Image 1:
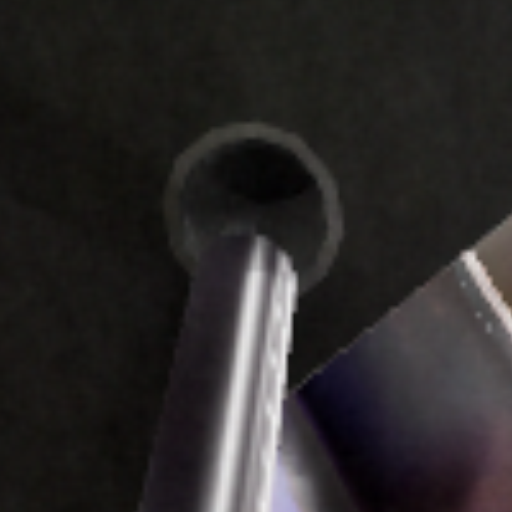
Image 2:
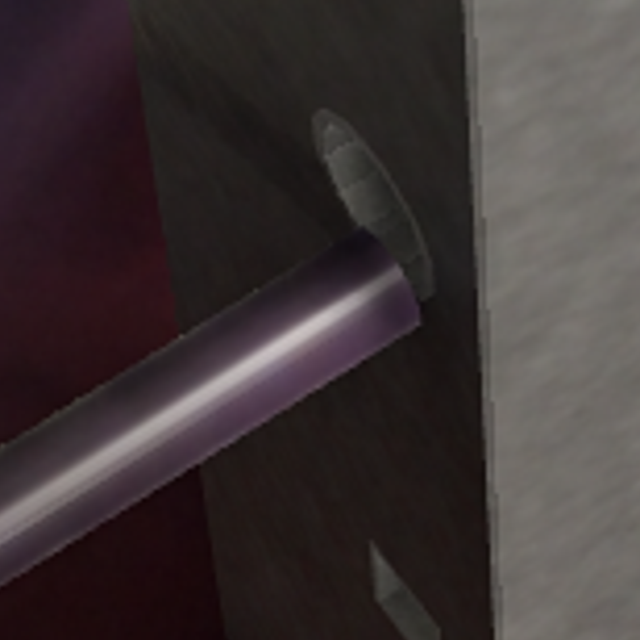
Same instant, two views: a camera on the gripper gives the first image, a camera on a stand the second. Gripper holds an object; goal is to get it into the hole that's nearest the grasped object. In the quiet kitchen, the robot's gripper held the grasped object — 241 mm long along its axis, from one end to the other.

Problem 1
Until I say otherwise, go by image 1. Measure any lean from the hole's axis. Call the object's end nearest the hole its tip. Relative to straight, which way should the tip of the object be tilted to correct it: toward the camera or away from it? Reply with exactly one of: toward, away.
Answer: away
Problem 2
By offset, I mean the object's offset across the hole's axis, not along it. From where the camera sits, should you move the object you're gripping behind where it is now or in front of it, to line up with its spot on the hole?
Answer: In front
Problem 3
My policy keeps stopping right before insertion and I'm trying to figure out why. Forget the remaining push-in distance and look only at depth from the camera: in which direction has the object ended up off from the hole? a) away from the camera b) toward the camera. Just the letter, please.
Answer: a
